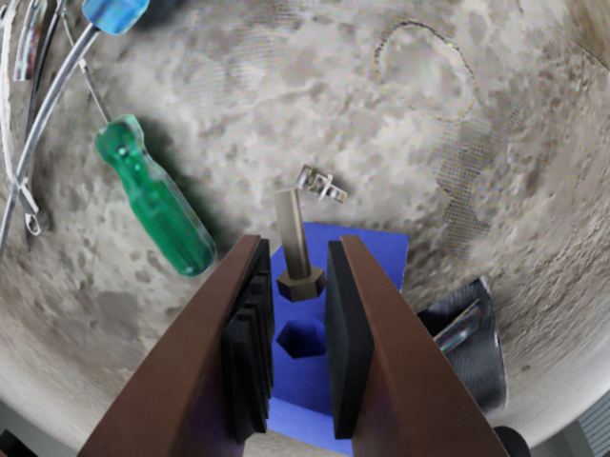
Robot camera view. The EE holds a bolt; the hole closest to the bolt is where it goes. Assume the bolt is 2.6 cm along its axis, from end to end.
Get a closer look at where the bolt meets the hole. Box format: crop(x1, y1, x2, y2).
crop(150, 160, 420, 430)
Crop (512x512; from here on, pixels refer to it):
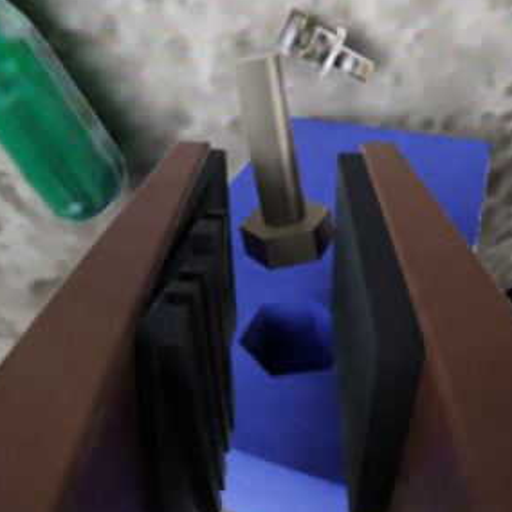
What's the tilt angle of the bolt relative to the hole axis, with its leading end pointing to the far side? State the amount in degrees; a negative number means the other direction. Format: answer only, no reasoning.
-13
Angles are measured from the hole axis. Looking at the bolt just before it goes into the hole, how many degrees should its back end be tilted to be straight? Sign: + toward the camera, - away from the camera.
+13°
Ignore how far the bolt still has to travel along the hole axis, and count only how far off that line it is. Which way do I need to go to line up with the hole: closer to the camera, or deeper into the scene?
Deeper into the scene.
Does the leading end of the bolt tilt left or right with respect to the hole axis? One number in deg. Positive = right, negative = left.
4
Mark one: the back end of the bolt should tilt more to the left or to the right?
right
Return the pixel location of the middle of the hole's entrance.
(293, 335)
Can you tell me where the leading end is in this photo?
(290, 246)
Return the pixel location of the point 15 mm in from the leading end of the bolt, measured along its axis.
(270, 142)
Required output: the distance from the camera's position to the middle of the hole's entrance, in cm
8.9 cm
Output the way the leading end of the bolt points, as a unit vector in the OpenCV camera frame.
[0.16, 0.95, 0.27]
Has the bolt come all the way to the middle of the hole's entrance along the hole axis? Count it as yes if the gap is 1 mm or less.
no
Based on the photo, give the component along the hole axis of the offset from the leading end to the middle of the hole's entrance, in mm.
22.4
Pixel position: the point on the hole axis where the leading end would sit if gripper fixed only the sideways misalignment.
(280, 235)
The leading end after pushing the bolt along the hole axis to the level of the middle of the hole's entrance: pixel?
(301, 345)
